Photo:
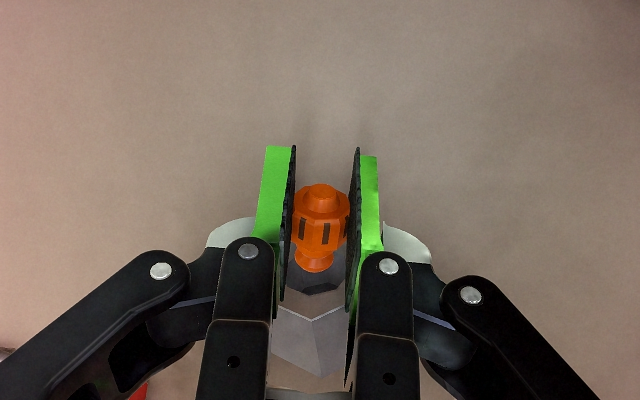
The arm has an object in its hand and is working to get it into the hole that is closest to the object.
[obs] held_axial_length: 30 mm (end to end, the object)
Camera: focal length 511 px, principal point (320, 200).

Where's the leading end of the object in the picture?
(313, 262)

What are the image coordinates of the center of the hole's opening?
(316, 270)

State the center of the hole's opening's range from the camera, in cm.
18.1 cm

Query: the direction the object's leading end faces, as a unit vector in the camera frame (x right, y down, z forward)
[-0.10, 0.80, 0.59]

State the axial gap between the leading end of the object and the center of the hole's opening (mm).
6.6 mm

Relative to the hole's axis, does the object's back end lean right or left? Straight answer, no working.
right

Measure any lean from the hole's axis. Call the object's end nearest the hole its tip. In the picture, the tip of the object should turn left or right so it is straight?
right

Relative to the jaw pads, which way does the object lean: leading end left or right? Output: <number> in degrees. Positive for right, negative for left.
-1

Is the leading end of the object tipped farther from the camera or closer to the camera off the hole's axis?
farther

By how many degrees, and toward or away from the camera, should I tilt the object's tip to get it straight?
3 degrees, toward the camera.

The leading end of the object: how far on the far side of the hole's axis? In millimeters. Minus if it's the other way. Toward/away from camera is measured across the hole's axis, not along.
-3.2

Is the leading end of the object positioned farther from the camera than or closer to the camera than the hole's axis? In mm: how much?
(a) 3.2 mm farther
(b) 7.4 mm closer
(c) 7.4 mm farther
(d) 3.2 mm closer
d
